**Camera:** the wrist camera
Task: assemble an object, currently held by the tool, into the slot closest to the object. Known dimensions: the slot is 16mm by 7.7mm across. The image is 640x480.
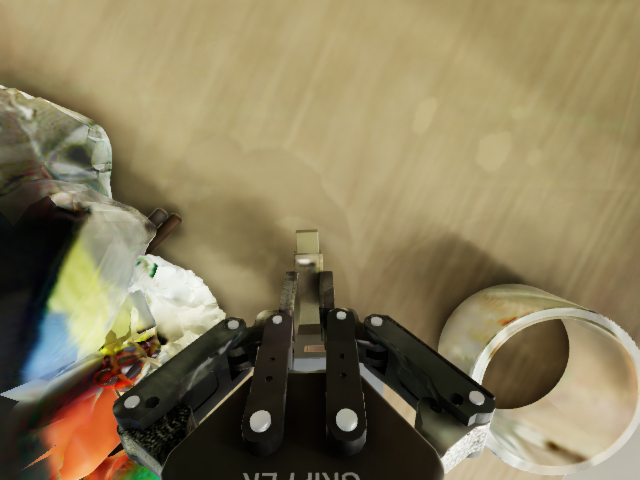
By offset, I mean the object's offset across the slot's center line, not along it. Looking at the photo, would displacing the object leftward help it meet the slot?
No
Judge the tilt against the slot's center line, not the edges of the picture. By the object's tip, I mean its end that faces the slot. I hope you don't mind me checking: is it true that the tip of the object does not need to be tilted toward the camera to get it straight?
No
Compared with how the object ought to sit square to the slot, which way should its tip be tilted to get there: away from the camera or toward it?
Toward it
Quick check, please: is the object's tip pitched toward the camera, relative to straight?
No
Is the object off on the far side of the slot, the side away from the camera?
Yes
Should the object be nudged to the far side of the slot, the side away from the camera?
No
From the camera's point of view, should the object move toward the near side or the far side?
Toward the near side.
